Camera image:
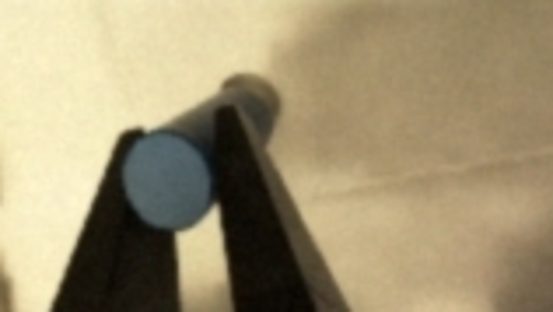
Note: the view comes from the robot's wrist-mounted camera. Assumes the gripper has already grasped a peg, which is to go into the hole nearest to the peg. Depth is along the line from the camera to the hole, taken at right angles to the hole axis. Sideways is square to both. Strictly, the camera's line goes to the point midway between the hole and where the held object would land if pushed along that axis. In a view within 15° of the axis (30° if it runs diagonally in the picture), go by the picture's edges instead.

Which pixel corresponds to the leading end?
(238, 122)
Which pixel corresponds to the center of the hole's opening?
(248, 104)
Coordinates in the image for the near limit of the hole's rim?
(263, 78)
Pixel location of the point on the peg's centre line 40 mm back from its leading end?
(183, 166)
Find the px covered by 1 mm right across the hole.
4.0
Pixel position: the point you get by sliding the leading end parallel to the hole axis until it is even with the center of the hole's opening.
(254, 94)
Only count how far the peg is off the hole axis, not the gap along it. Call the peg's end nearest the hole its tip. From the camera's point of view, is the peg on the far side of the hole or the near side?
The near side
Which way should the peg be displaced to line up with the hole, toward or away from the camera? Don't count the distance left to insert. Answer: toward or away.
away
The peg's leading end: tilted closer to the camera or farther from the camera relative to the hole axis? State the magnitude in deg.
farther, 5.3 degrees
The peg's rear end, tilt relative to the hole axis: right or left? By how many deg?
left, 6.5 degrees
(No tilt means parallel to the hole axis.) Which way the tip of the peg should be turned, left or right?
It should be turned to the left.
